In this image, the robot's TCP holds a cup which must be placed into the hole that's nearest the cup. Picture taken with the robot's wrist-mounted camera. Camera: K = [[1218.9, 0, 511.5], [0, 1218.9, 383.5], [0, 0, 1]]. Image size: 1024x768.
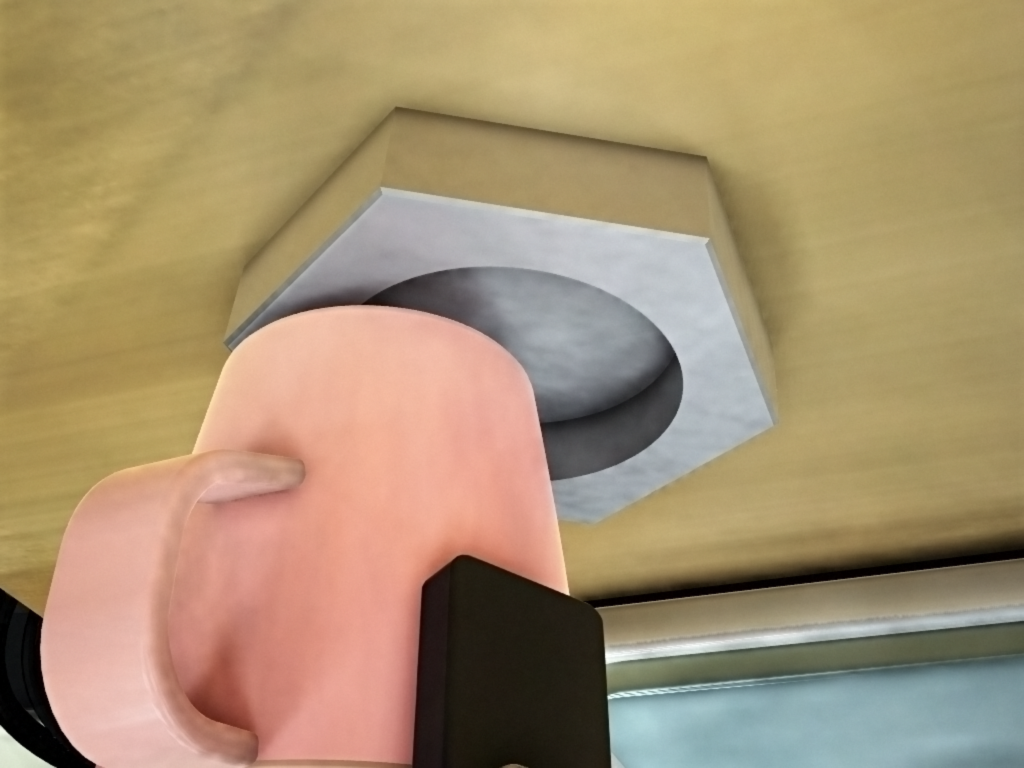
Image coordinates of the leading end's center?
(379, 389)
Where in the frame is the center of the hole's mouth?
(505, 386)
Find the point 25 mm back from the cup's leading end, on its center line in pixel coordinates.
(368, 538)
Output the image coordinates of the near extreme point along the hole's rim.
(528, 269)
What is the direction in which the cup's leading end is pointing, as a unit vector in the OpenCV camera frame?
[0.01, -0.85, 0.53]
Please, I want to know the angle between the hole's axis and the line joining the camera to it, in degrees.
53
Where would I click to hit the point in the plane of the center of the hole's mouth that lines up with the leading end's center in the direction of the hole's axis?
(382, 369)
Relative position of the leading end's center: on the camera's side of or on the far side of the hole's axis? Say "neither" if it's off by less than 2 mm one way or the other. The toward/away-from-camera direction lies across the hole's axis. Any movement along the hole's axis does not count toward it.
neither
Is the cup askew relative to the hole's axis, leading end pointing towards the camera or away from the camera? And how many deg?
4 degrees towards
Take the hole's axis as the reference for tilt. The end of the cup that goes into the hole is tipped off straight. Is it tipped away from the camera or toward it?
toward
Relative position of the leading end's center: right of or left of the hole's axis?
left
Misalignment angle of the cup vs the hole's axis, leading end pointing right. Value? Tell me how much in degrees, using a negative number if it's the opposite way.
-4
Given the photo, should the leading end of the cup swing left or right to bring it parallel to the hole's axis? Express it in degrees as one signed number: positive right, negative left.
4
